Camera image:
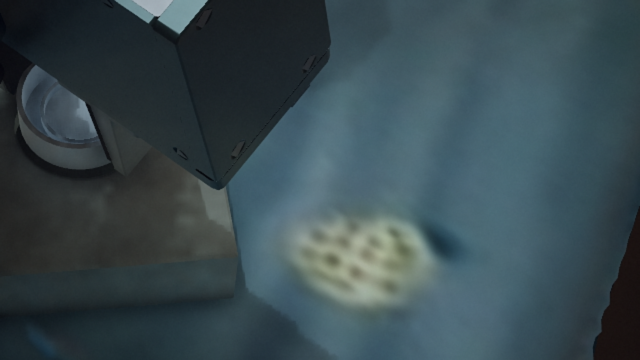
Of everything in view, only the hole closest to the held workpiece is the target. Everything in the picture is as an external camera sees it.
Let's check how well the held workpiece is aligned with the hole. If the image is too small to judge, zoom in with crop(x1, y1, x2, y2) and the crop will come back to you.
crop(0, 0, 230, 230)
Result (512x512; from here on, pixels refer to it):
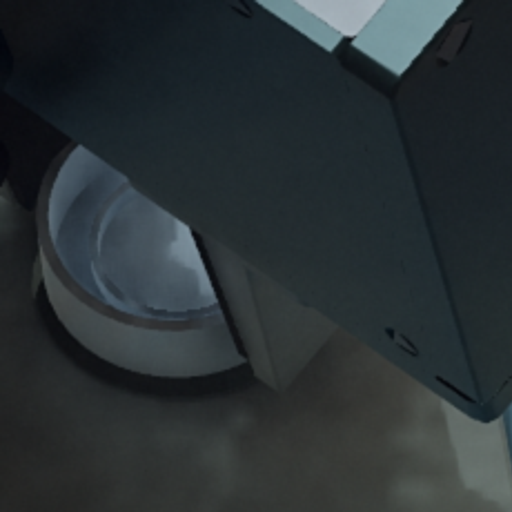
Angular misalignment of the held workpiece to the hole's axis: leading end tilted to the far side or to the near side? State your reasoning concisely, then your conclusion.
If it were straight, the held workpiece would be seen about 39° from end-on
It's seen about 32° from end-on
Its tail end leans 39 - 32 = 7° to the near side, so its leading end points to the far side
Final answer: far side
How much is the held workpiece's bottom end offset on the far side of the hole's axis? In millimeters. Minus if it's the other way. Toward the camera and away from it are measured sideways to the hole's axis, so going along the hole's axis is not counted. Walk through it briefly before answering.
Leading end at (181, 262), hole at (176, 283)
Gap along the axis ≈ 3.4 mm
Pushed straight in, it lands at (180, 279)
Its miss has a component of 4.3 px to the far side
Scale that way ≈ 6.3 px/mm
Offset = 4.3 / 6.3 = 0.7 mm
Final answer: +0.7
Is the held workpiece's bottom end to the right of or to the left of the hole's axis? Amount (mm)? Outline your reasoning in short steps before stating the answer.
Leading end at (181, 262), hole at (176, 283)
Gap along the axis ≈ 3.4 mm
Pushed straight in, it lands at (180, 279)
Its miss has a component of 3.9 px right
Scale that way ≈ 8.07 px/mm
Offset = 3.9 / 8.07 = 0.5 mm
Final answer: 0.5 mm right
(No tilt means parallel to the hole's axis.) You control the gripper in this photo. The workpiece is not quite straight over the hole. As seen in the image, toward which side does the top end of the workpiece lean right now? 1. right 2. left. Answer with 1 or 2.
2
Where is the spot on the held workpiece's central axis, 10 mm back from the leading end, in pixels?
(177, 220)
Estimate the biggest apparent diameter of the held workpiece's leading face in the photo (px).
277
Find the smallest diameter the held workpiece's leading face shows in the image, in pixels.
233
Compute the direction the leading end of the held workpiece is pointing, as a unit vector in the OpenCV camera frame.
[-0.04, 0.50, 0.86]
